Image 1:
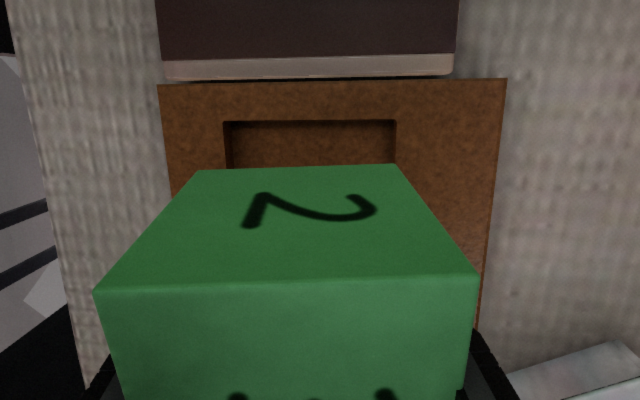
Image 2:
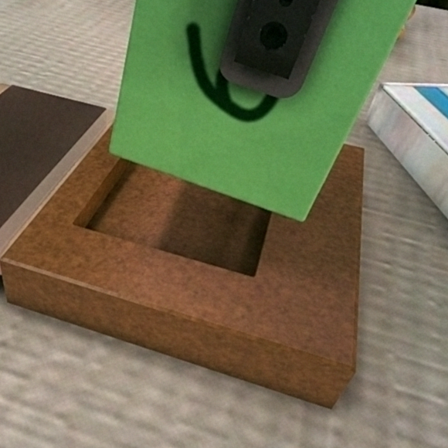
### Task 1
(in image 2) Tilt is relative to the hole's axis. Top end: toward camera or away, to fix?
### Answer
toward

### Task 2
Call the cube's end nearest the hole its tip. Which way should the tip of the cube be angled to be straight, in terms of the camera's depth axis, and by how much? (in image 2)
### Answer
Away from the camera, 6°

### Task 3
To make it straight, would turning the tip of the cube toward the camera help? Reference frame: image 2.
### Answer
No

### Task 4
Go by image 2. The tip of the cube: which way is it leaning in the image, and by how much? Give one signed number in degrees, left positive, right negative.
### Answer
7°

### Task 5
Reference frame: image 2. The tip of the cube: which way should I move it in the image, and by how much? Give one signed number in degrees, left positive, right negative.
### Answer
-7°

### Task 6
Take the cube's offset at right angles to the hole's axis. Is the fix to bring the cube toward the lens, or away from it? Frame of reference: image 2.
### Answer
Away from the lens, 2 mm.

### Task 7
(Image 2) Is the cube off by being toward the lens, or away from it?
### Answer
Toward the lens, 2 mm.

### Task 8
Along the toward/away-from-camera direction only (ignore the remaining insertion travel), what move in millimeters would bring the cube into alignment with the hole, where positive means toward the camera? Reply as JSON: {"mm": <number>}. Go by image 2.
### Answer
{"mm": -2}

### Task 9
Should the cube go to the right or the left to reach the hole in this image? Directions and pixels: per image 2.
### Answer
The left
